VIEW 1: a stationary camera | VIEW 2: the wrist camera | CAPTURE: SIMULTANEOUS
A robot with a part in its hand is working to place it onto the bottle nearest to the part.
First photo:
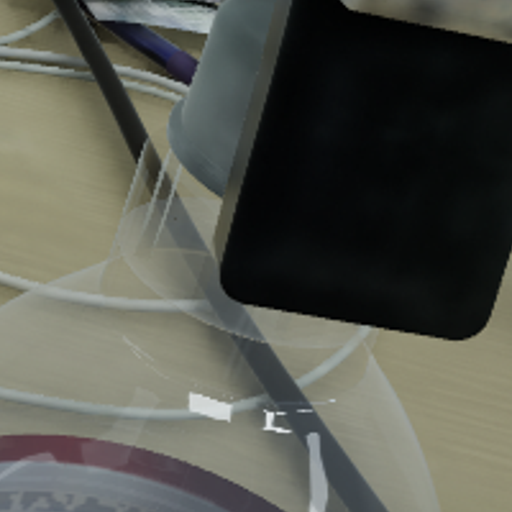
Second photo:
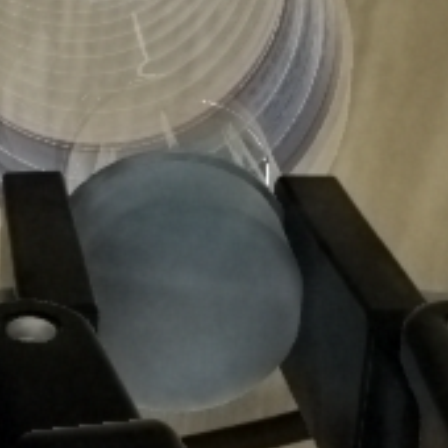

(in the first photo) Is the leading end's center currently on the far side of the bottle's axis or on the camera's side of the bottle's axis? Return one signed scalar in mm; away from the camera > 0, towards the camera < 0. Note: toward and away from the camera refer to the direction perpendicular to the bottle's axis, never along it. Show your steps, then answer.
The first photo: leading end at (327, 175), bottle at (280, 185)
The second photo: leading end at (166, 259), bottle at (185, 224)
Let g be the gap along the axis, d the offset away from the first photo's camera, and s the offset to the right in the first photo
s ≈ 3.6 mm
In the first photo it looks 2.1 mm out along the axis: 0.92 g + 0.4 d - 0.01 s = 2.1
In the second photo it looks -3.3 mm across the axis (right is positive): 0.83 d - 0.56 s = -3.3
Solving: g = 3.0 mm, d = -1.5 mm
Final answer: -1.5
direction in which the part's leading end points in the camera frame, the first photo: [-0.28, 0.88, 0.39]
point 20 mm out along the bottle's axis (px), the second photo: (214, 314)
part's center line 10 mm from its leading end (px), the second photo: (180, 304)
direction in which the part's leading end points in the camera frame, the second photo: [0.00, -0.39, 0.92]
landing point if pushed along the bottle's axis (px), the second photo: (162, 246)
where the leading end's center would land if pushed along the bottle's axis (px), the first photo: (316, 205)

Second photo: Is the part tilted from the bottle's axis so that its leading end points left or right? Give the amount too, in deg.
left, 1°
